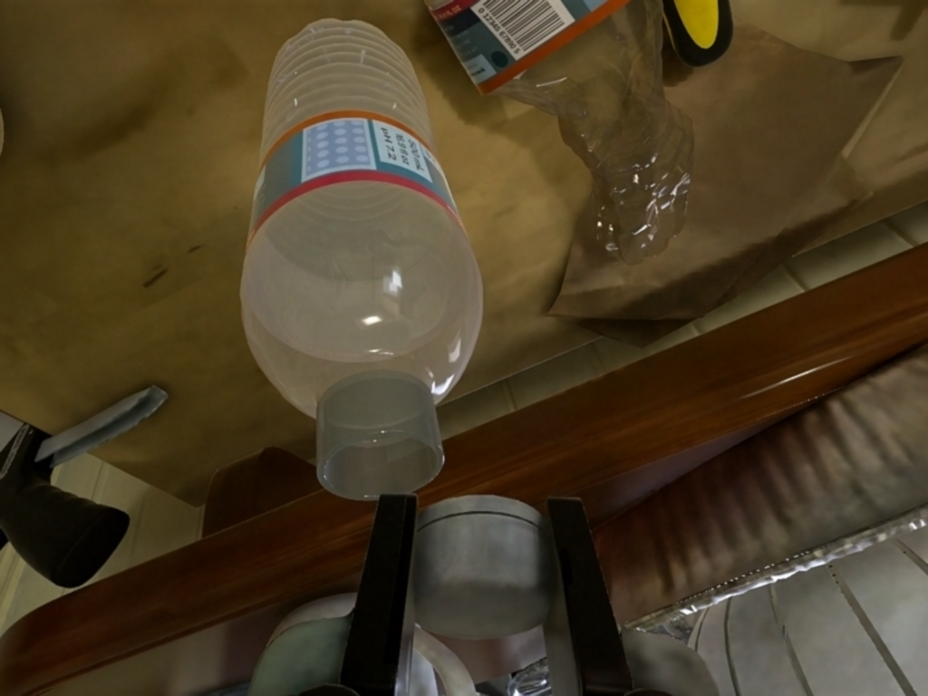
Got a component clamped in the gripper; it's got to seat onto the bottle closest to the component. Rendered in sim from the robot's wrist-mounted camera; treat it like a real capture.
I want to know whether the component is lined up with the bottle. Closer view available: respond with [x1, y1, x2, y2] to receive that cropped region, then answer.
[260, 256, 700, 696]
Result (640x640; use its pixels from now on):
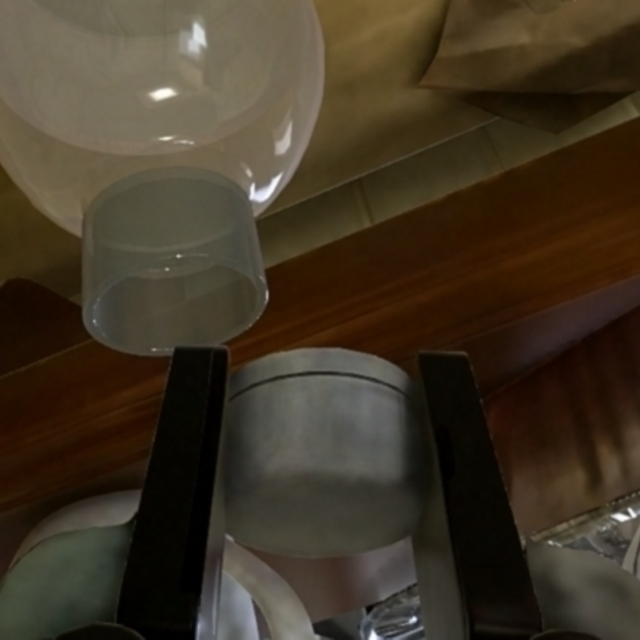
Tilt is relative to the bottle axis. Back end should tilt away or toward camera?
away
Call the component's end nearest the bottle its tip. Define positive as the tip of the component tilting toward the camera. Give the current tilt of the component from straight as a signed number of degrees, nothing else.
-5.1
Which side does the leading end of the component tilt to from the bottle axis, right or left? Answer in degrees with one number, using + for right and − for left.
10.1
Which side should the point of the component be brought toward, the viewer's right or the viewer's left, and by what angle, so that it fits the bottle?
The viewer's left, 10.1°
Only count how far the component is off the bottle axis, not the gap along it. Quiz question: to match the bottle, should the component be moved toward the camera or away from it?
Toward it
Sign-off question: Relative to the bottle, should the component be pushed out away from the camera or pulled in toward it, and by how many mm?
In toward the camera, 3 mm
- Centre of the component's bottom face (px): (318, 401)
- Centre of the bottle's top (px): (177, 310)
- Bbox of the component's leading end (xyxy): [217, 345, 418, 448]
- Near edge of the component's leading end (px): (316, 344)
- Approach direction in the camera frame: [-0.18, -0.71, 0.68]
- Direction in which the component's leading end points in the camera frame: [-0.01, -0.67, 0.75]
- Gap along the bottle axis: 1.6 cm
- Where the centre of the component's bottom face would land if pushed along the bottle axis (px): (296, 301)
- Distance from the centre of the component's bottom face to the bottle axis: 1.7 cm
